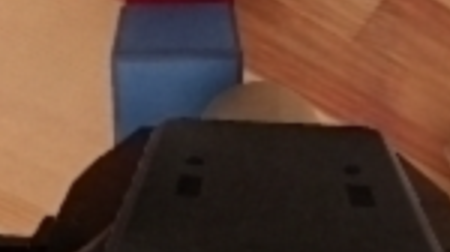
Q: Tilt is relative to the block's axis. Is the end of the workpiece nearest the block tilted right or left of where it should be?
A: right
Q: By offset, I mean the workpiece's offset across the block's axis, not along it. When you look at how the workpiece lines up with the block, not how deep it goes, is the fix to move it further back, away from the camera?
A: No
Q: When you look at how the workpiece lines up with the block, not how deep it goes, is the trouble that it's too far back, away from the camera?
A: Yes
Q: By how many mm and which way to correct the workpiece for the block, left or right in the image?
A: 17.9 mm left
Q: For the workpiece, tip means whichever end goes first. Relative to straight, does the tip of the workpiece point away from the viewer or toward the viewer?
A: away
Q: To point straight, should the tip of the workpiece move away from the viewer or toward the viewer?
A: toward
